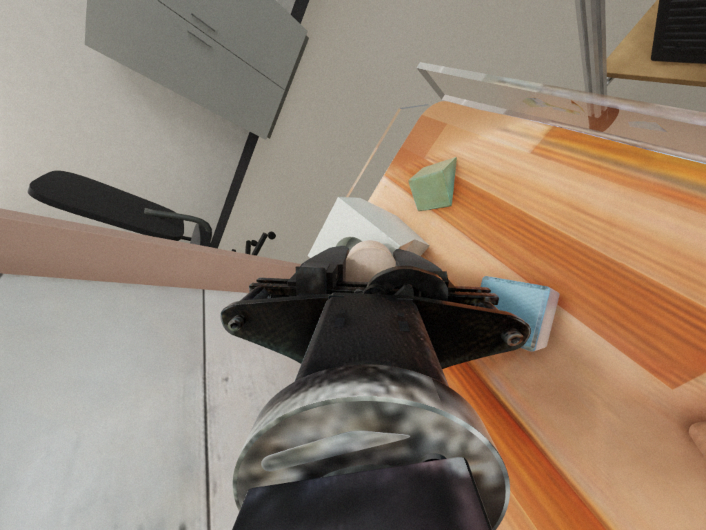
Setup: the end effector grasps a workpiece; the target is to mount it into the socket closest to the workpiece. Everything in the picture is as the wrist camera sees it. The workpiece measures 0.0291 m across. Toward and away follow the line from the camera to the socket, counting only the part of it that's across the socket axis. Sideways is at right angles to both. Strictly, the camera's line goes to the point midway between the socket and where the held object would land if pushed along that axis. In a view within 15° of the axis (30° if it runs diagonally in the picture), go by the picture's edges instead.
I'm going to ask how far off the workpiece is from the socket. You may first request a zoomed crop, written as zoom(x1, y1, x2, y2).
zoom(330, 180, 470, 320)
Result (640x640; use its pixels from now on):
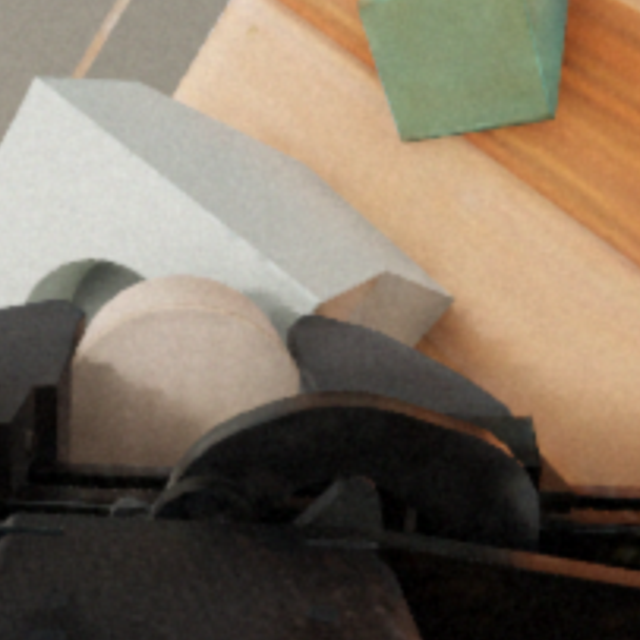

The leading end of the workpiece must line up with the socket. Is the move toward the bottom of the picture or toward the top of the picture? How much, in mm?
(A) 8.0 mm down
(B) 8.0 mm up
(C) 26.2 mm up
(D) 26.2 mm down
B

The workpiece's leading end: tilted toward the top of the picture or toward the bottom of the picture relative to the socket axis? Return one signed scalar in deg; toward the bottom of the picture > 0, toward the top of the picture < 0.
-9

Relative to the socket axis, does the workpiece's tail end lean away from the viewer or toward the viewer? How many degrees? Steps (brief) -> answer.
Leading end at (179, 380)
30 mm back along its center line: (181, 436)
If it were straight, that would be at (68, 438)
The difference has a component of 90.5 px toward the viewer
At about 7.65 px/mm, that's 90.5 / 7.65 = 11.8 mm
Its tail end leans asin(11.8 / 30) = 23° that way, so its leading end points away from the viewer
Final answer: toward, 23°

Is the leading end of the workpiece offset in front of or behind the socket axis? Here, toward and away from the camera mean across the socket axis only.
in front

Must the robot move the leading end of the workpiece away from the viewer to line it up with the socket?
yes

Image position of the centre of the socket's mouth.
(97, 357)

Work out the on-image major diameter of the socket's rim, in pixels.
197 px

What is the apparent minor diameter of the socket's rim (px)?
167 px

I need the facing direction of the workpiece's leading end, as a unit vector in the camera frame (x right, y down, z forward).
[0.06, -0.21, 0.98]

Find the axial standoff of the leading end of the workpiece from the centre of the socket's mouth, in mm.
9.1 mm

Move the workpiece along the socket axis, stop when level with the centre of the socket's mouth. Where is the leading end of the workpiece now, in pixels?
(206, 366)
